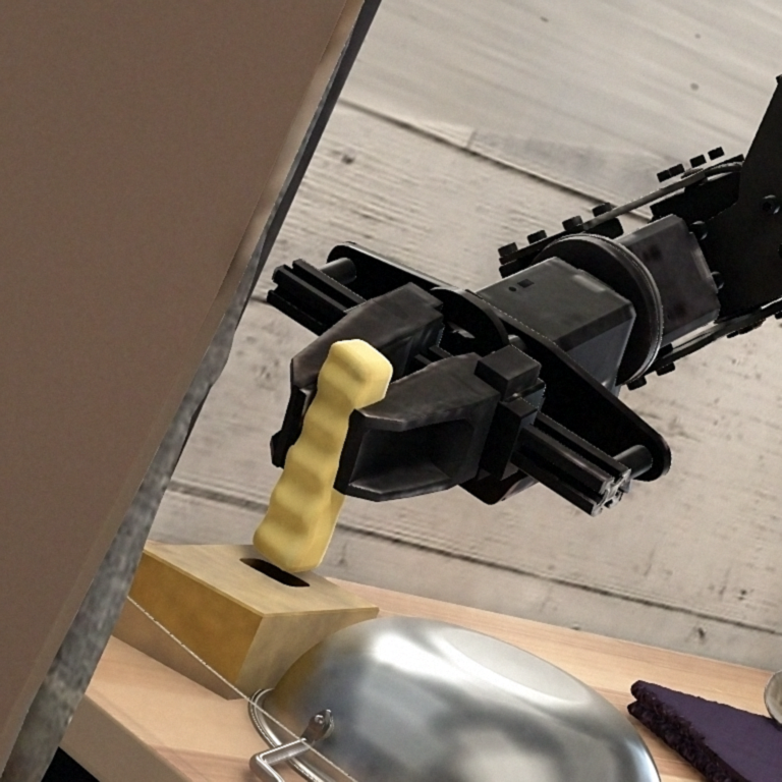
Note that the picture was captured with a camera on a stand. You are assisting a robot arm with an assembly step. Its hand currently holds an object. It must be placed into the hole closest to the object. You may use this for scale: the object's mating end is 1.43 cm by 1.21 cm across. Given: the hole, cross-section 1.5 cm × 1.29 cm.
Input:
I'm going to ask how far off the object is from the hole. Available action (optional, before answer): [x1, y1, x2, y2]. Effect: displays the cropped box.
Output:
[120, 360, 410, 650]
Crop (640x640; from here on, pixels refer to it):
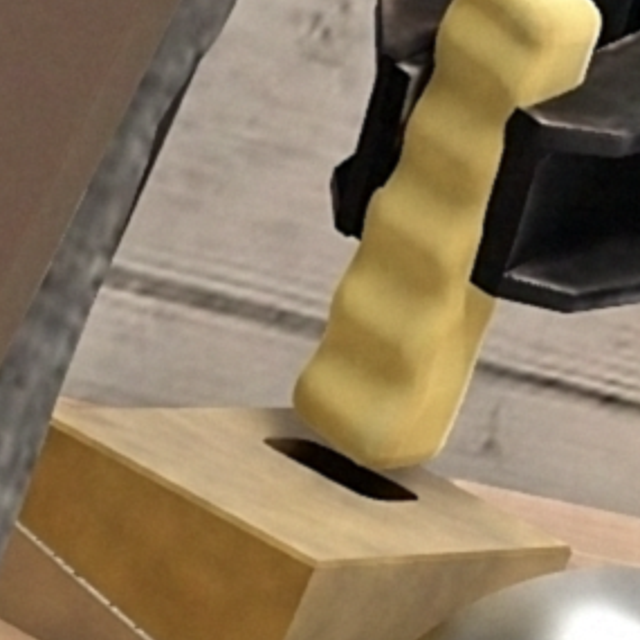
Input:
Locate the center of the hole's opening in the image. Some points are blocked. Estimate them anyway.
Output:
(341, 469)
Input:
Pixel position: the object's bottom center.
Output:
(360, 439)
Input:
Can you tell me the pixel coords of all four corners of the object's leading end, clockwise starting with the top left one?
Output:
(279, 411), (352, 396), (440, 467), (368, 484)
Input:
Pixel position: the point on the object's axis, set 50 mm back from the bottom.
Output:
(522, 18)
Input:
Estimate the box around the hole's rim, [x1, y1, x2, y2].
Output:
[262, 438, 418, 501]
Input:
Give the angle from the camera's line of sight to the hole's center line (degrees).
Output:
78.2°
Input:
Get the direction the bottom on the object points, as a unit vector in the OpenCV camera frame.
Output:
[-0.34, 0.85, 0.40]
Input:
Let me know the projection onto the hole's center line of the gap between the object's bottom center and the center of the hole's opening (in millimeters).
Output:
3.5 mm
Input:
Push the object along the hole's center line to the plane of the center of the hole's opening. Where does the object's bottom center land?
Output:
(347, 470)
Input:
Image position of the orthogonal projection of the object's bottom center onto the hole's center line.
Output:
(354, 438)
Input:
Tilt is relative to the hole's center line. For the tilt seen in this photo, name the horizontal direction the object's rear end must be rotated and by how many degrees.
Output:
Right, 1.6°
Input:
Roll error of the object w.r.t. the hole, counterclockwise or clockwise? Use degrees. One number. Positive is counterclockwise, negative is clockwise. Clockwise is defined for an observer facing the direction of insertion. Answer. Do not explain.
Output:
-10.2
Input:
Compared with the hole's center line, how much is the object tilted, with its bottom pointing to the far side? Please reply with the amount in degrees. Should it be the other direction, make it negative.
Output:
15.9
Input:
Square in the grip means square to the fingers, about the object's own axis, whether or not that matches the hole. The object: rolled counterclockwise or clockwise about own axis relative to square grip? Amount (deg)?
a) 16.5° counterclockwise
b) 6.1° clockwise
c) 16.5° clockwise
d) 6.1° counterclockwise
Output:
b
